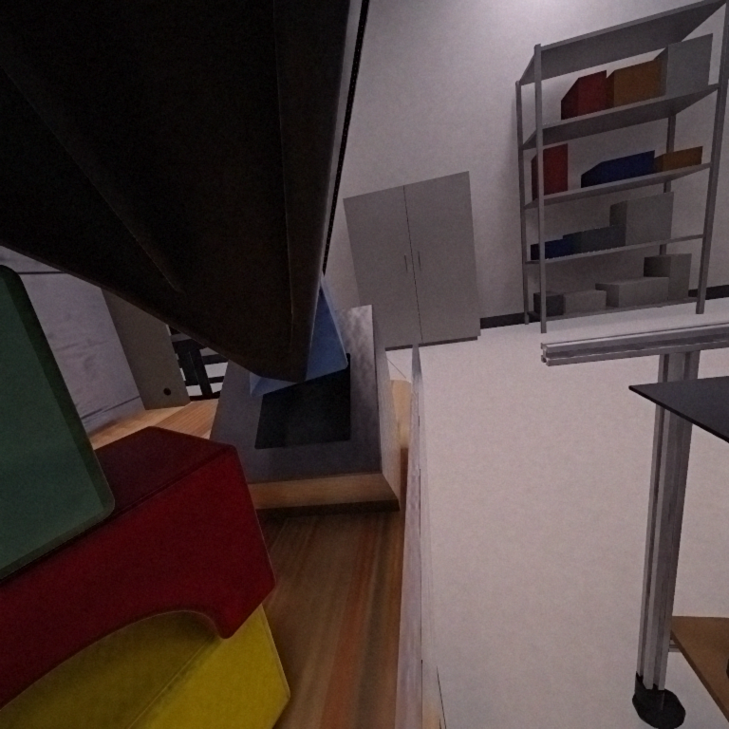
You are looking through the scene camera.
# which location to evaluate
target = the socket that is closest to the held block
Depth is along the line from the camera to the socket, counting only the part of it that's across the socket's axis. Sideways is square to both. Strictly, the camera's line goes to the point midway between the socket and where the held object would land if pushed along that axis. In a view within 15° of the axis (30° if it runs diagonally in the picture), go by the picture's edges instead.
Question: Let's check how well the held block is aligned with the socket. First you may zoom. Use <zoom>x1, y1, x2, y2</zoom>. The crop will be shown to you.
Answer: <zoom>150, 250, 420, 520</zoom>
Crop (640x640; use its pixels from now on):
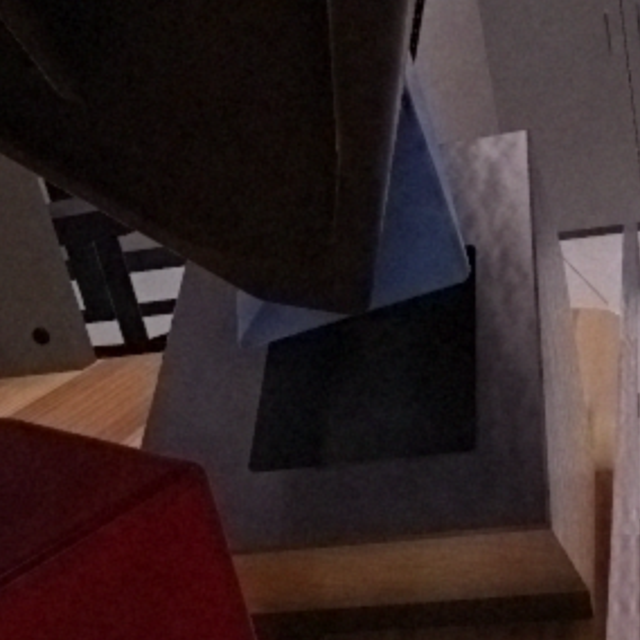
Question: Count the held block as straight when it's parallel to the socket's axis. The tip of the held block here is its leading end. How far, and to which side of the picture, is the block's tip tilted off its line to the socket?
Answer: 2° to the left
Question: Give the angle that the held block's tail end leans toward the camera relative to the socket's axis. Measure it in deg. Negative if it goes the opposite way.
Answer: -2
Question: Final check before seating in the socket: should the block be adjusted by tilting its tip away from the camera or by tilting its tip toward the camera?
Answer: It should be adjusted by tilting its tip 2° away from the camera.
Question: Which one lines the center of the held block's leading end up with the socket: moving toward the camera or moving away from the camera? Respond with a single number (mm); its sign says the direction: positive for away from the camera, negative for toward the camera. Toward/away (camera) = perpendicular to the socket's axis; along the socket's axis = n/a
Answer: -8.8
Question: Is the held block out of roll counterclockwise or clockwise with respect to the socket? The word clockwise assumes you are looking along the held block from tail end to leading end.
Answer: counterclockwise
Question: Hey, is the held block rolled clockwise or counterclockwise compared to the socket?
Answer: counterclockwise
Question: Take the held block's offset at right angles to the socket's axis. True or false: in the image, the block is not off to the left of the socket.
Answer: True
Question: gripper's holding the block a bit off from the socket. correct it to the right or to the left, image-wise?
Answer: to the left
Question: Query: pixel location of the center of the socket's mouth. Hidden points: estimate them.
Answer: (368, 352)
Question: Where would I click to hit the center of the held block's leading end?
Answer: (345, 226)
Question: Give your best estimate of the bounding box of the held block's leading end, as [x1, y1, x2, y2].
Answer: [239, 119, 474, 353]
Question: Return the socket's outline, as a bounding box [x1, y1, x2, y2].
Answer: [247, 244, 476, 473]
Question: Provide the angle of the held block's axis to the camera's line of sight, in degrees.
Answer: 46°
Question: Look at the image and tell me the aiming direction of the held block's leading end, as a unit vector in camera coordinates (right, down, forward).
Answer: [0.19, 0.58, 0.79]
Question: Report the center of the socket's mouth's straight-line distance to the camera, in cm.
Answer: 10.5 cm
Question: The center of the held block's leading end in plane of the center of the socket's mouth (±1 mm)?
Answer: no
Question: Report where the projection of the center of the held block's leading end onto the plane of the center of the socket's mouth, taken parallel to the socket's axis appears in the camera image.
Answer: (381, 280)
